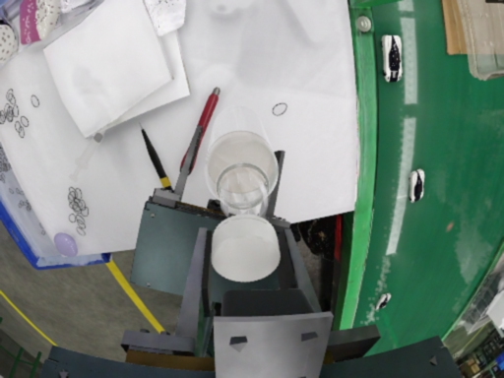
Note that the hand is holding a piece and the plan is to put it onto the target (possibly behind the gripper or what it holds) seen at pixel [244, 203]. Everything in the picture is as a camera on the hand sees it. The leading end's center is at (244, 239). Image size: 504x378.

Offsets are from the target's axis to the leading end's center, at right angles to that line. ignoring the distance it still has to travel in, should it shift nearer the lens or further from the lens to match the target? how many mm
nearer the lens, 5.5 mm
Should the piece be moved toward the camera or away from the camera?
toward the camera
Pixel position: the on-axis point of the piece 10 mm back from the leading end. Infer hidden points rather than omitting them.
(245, 250)
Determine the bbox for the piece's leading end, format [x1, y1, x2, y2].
[212, 213, 276, 260]
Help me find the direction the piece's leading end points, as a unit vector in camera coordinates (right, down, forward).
[-0.06, -0.52, 0.85]
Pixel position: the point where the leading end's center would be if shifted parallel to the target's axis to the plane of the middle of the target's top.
(242, 210)
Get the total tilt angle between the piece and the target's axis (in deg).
1.8
